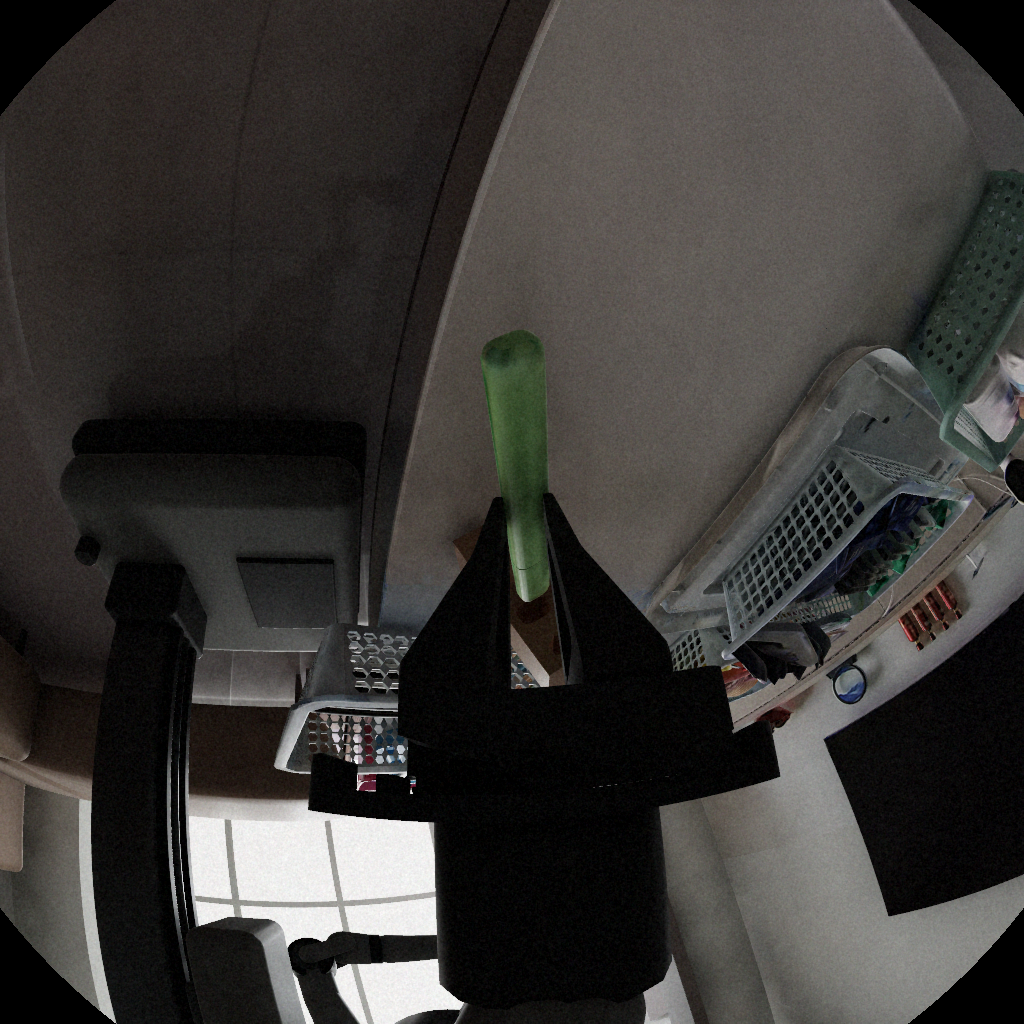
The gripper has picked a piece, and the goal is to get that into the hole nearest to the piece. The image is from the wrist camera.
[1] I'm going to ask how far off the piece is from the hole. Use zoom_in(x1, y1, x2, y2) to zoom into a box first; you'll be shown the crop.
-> zoom_in(480, 530, 620, 670)
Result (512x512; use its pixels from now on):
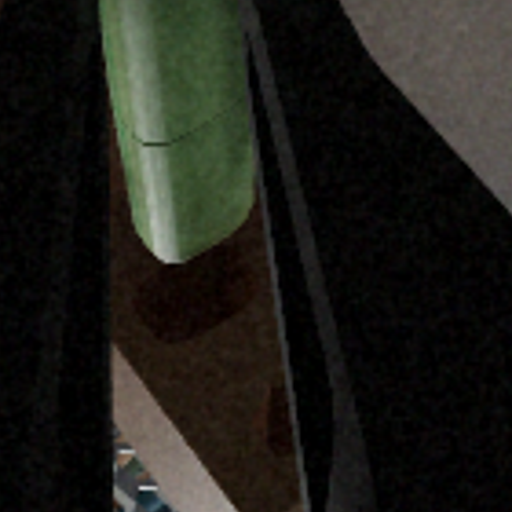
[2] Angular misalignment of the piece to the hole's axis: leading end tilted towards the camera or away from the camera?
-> away
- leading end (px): (194, 224)
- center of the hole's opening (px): (196, 292)
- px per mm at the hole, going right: 6.8
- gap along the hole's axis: 19.7 mm
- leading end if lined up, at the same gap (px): (193, 224)
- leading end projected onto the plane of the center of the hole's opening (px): (197, 292)
